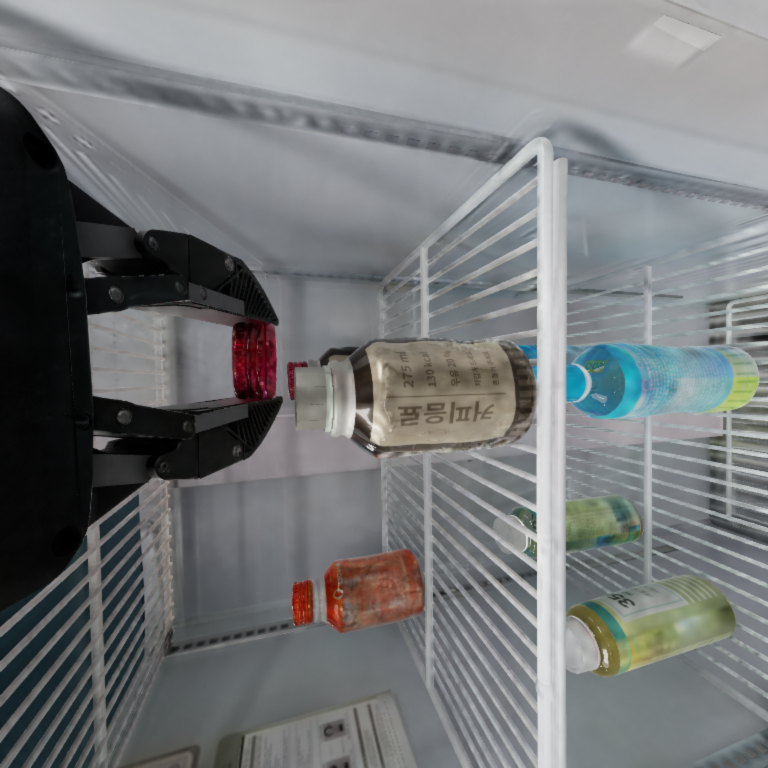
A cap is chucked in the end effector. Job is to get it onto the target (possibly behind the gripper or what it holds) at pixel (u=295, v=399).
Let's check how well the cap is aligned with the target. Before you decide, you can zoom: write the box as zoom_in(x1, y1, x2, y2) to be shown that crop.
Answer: zoom_in(130, 250, 350, 470)
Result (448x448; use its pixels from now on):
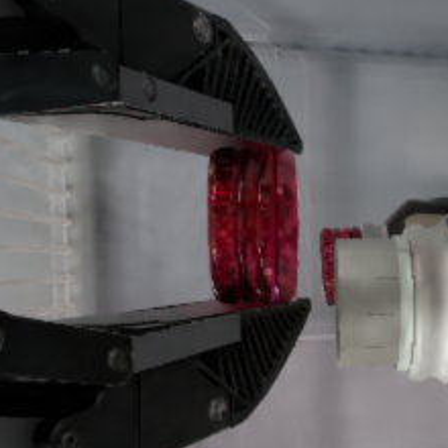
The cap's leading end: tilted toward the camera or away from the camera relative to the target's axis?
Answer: away
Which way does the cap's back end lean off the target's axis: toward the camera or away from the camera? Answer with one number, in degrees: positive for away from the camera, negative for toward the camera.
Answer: -4
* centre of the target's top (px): (336, 304)
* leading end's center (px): (296, 226)
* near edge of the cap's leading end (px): (301, 222)
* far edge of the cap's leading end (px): (291, 230)
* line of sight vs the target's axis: 88°
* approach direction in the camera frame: [0.96, -0.02, 0.28]
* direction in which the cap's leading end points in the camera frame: [0.94, -0.02, 0.35]
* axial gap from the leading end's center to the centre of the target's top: 9.5 mm
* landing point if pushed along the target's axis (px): (335, 226)
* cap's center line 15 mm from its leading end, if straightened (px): (231, 226)
